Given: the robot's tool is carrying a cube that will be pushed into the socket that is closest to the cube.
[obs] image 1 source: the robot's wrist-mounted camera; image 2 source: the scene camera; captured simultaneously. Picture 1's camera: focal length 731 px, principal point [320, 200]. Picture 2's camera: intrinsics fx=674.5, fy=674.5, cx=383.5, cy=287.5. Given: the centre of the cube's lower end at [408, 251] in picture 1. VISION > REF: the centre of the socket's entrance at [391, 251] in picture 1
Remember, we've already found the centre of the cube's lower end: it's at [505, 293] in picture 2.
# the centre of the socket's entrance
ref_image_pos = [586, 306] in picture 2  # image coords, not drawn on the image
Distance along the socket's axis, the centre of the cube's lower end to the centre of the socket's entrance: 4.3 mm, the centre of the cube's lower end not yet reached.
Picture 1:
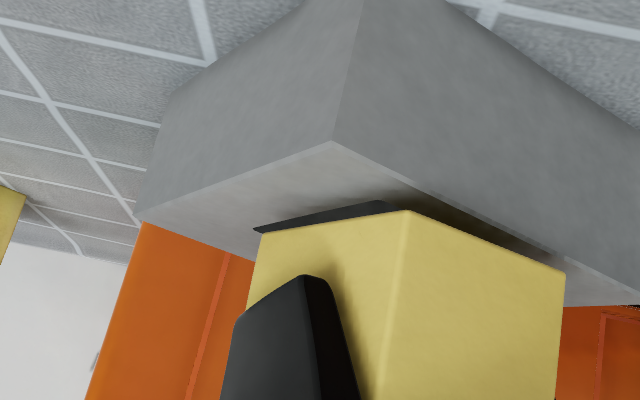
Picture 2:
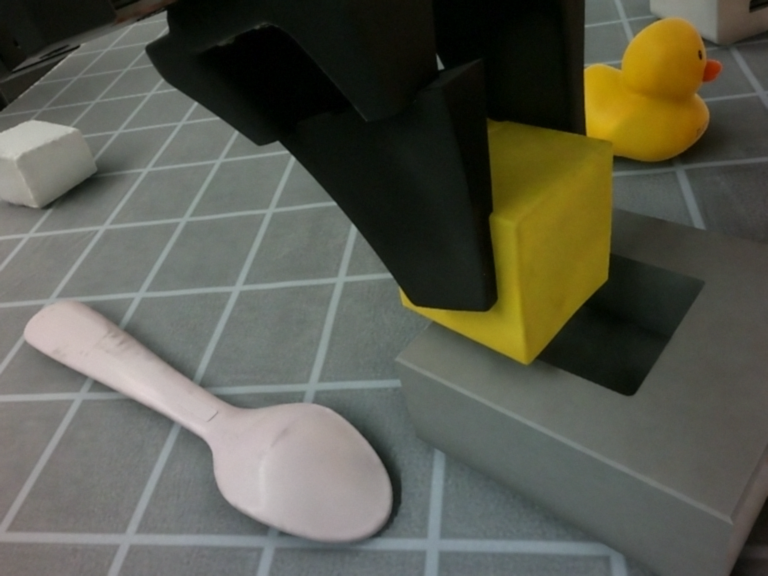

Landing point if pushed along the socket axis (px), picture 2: [507, 307]
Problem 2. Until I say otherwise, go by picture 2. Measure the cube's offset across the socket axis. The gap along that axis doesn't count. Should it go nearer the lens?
Yes
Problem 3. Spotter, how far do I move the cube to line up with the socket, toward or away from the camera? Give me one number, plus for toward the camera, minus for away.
+1.2 mm
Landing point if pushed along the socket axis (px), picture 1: [412, 225]
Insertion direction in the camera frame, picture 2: [0.20, 0.75, 0.63]
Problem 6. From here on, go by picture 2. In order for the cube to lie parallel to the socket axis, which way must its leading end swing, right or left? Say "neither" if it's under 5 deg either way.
neither
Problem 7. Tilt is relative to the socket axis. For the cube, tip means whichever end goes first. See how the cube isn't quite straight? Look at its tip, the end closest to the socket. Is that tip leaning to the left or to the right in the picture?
Left
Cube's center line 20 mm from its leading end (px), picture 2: [501, 221]
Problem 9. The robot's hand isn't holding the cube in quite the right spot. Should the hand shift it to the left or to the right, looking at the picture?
It should shift it to the right.
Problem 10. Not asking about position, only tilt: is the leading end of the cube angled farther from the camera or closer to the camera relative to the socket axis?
Closer
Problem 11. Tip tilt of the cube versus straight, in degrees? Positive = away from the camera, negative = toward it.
-2.8°
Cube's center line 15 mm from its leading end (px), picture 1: [394, 345]
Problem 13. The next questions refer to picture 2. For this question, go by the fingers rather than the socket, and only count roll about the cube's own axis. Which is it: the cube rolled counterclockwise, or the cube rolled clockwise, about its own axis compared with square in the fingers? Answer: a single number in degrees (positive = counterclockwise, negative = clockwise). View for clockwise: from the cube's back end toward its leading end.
-6.0
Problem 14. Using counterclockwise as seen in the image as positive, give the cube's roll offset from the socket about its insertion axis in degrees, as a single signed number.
-2.8
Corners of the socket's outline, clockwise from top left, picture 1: [249, 228], [377, 197], [549, 277], [401, 288]
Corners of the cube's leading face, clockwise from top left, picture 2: [401, 306], [488, 236], [612, 280], [526, 367]
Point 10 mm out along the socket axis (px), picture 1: [381, 304]
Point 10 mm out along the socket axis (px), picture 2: [586, 272]
